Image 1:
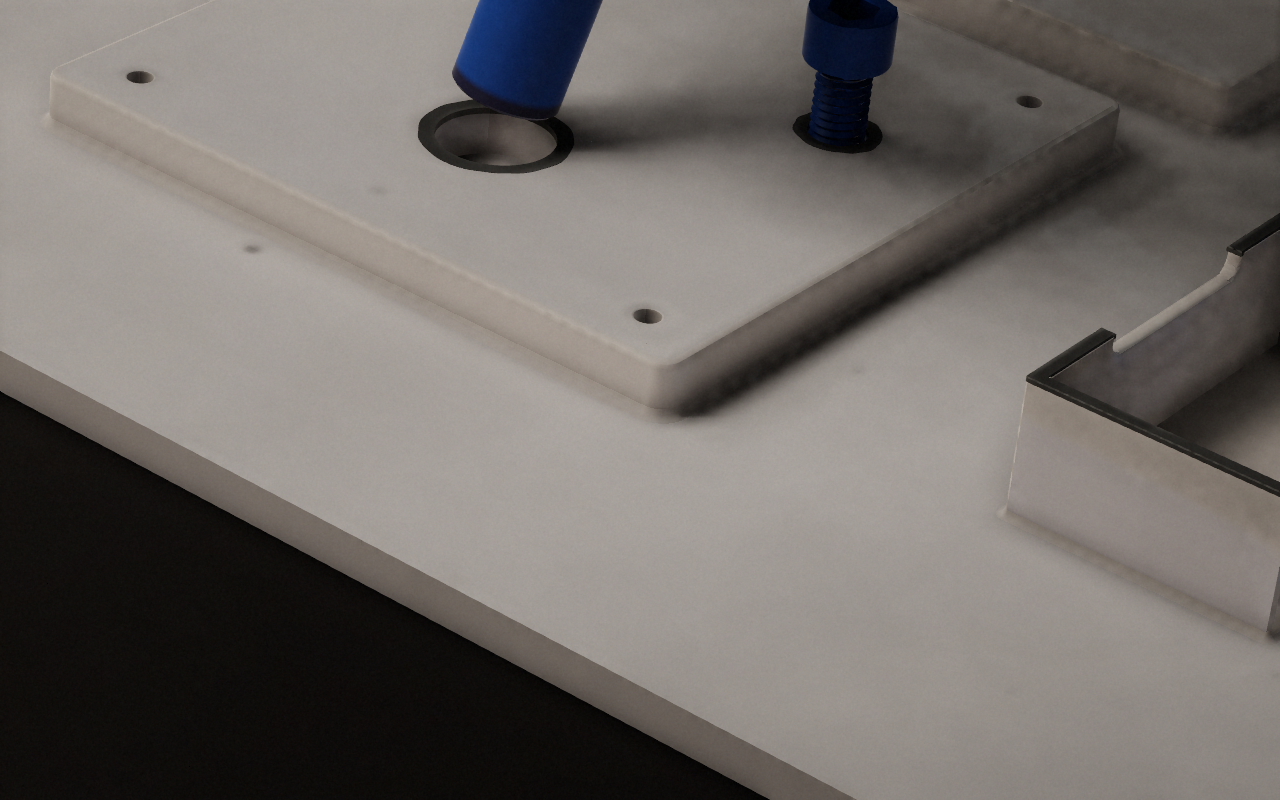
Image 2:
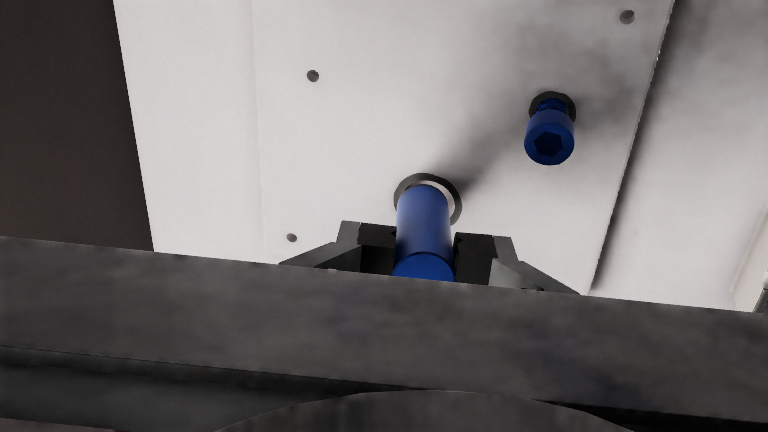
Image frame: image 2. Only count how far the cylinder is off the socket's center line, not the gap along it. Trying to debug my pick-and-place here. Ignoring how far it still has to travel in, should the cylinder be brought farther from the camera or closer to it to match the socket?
Farther
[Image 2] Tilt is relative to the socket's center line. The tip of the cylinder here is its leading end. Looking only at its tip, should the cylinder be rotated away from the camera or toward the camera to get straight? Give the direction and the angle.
Toward the camera, 15°
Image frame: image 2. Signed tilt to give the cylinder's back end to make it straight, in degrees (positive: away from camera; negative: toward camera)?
+15°
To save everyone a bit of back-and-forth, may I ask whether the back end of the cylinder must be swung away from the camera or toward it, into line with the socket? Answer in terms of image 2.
Away
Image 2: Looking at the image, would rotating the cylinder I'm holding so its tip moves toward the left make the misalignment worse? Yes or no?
Yes
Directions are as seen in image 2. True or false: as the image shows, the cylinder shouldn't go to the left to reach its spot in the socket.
True
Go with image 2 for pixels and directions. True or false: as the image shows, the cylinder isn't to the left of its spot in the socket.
False
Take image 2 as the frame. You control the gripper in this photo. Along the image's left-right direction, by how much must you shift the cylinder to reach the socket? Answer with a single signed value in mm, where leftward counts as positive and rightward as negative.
-1.1 mm
